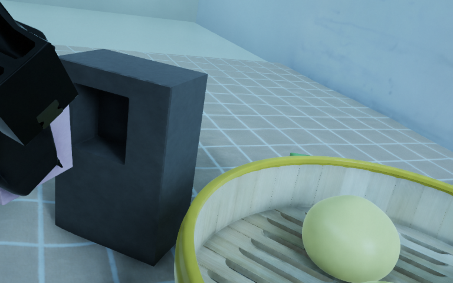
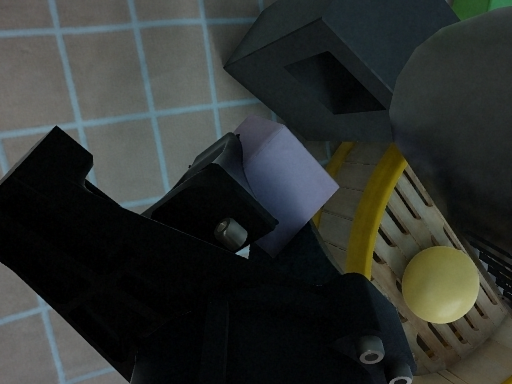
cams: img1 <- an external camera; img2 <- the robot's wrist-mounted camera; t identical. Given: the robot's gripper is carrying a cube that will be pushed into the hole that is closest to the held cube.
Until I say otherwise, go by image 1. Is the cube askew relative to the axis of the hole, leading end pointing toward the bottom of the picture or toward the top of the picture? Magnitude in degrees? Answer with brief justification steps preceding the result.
Leading end at (45, 120)
10 mm back along its center line: (28, 127)
If it were straight, that would be at (29, 126)
The difference has a component of 1.2 px toward the bottom of the picture
At about 2.18 px/mm, that's 1.2 / 2.18 = 0.6 mm
Its rear end leans asin(0.6 / 10) = 3° that way, so its leading end points toward the top of the picture
Answer: 3° up
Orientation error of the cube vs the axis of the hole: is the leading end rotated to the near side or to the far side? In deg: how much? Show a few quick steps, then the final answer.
Leading end at (45, 120)
10 mm back along its center line: (28, 127)
If it were straight, that would be at (29, 126)
The difference has a component of 2.6 px to the far side
At about 1.51 px/mm, that's 2.6 / 1.51 = 1.7 mm
Its rear end leans asin(1.7 / 10) = 10° that way, so its leading end points to the near side
Answer: 10° to the near side
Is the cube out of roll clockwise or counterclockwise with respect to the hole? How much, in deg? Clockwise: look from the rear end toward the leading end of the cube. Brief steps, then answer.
Across its leading end, its midline runs from (43, 84) to (48, 153)
Matched to the hole, that would run from (41, 83) to (50, 154)
So it's rolled about 4° clockwise
Answer: 4° clockwise
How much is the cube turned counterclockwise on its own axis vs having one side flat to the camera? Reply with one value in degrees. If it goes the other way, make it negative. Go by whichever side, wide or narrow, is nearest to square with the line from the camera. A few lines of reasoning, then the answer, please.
Across its leading end, its midline runs from (43, 84) to (48, 153)
Square to the camera, that would run from (27, 84) to (63, 156)
So it's rolled about 35° clockwise
Answer: -35
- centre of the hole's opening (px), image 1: (99, 124)
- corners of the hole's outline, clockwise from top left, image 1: (73, 82), (129, 97), (124, 165), (72, 147)
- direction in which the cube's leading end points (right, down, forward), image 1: [0.50, -0.38, 0.78]
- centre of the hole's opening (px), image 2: (331, 87)
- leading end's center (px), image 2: (293, 147)
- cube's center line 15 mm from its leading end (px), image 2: (269, 173)
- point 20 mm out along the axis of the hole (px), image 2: (308, 122)
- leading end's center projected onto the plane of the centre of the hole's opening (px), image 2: (338, 78)
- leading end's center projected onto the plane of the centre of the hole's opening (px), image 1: (93, 104)
